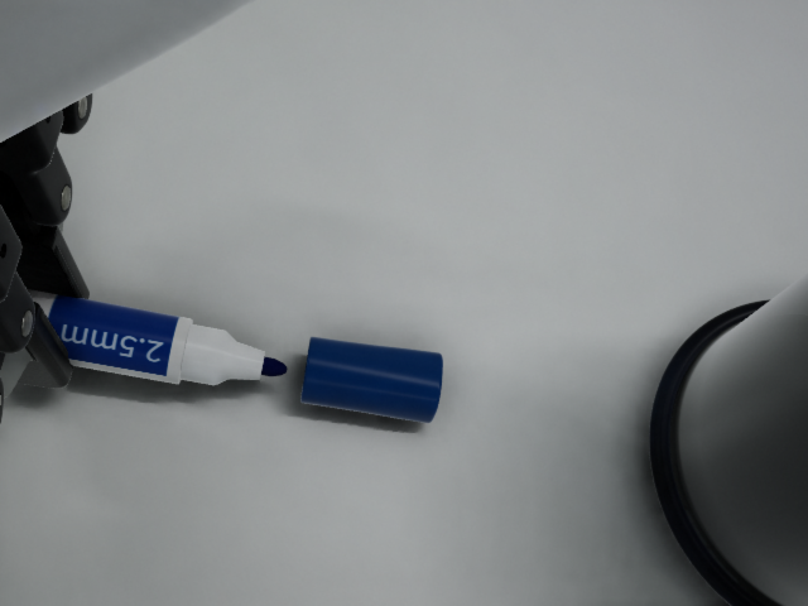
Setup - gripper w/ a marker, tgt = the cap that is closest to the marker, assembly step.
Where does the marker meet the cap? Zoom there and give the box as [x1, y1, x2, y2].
[170, 310, 350, 490]
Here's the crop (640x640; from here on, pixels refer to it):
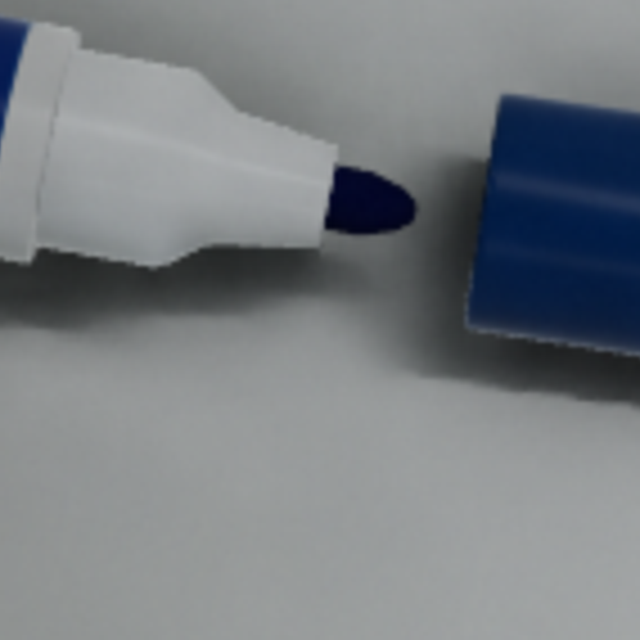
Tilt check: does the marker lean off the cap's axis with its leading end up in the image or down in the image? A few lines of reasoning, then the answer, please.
Leading end at [417, 213]
20 mm back along its center line: [116, 157]
If it were straight, that would be at [116, 169]
The difference has a component of 11.2 px up in the image
At about 15.22 px/mm, that's 11.2 / 15.22 = 0.7 mm
Its rear end leans asin(0.7 / 20) = 2° that way, so its leading end points down in the image
Answer: down
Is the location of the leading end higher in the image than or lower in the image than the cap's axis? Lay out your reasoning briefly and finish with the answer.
Leading end at [417, 213], cap at [481, 209]
Gap along the axis ≈ 4.2 mm
Pushed straight in, it lands at [479, 222]
Its miss has a component of 12.5 px down in the image
Scale that way ≈ 14.93 px/mm
Offset = 12.5 / 14.93 = 0.8 mm
Answer: lower
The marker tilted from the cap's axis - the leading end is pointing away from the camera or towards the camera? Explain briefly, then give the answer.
If it were straight, the marker would be seen about 91° from end-on
It's seen about 87° from end-on
Its rear end leans 91 - 87 = 4° towards the camera, so its leading end points away from the camera
Answer: away
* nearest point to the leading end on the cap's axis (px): [419, 200]
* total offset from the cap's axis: 2.8 mm
